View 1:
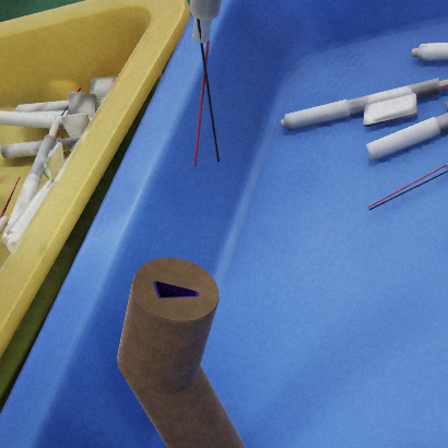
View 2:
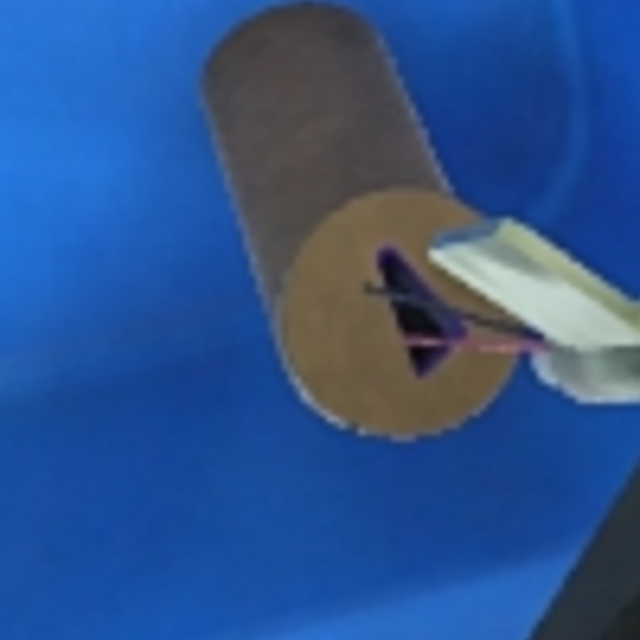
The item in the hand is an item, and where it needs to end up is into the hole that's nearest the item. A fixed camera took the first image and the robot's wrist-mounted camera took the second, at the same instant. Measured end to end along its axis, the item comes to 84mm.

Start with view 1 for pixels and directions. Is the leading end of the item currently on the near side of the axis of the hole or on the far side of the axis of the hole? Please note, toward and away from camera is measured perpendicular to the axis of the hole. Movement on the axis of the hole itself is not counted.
Far side

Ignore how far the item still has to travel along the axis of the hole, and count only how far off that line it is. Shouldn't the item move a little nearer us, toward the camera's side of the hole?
Yes

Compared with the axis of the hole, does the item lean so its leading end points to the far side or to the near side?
Far side

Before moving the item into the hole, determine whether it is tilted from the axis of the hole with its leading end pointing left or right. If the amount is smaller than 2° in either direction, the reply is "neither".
Right

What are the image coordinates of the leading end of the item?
(206, 164)

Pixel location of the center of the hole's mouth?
(176, 288)

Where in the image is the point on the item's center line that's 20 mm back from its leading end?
(219, 76)

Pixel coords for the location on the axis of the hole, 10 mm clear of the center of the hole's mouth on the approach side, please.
(185, 249)

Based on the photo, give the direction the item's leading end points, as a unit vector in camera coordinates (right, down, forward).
[-0.10, 0.50, 0.86]

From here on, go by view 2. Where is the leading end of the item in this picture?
(383, 314)

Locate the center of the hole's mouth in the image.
(404, 311)

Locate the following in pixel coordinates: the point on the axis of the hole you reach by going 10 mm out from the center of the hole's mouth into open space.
(413, 306)

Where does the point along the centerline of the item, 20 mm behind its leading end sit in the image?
(487, 297)

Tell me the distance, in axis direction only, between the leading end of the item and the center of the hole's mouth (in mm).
26.7

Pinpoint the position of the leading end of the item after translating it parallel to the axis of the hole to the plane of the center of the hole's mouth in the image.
(362, 327)

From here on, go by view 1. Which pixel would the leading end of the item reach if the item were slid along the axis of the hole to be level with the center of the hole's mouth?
(178, 277)
